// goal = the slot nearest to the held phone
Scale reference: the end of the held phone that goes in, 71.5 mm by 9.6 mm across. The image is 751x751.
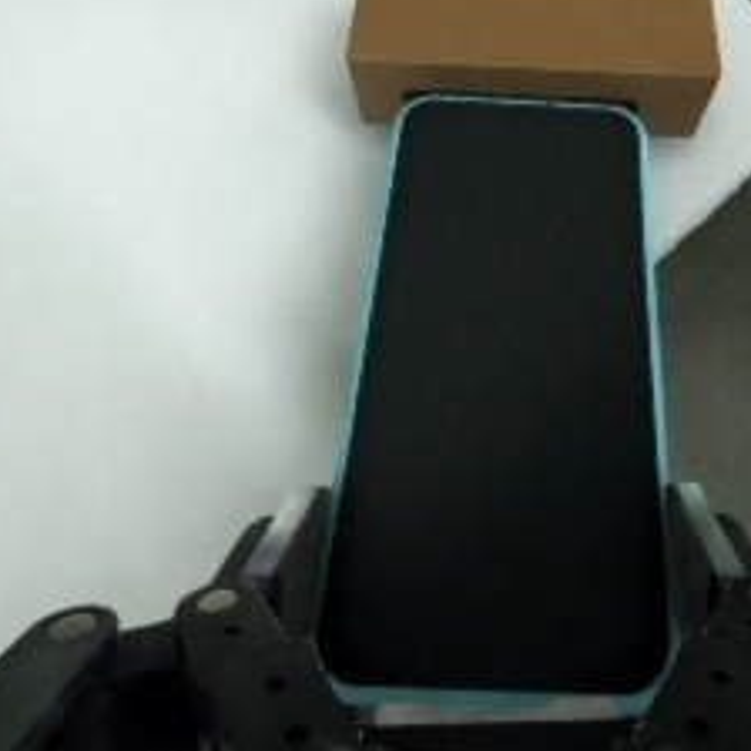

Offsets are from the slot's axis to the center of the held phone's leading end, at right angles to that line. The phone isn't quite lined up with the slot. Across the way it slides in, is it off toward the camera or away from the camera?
toward
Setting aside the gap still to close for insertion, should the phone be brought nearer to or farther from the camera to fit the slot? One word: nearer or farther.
farther
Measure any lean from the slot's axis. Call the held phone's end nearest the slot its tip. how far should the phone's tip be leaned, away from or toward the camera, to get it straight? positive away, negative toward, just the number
-5°
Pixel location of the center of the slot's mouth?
(521, 104)
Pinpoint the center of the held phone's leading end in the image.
(522, 106)
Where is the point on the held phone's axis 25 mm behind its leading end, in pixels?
(518, 178)
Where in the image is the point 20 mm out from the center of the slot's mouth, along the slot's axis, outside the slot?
(519, 161)
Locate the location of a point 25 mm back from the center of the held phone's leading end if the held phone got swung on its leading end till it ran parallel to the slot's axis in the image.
(519, 182)
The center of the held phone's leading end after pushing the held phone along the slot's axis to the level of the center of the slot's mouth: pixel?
(522, 85)
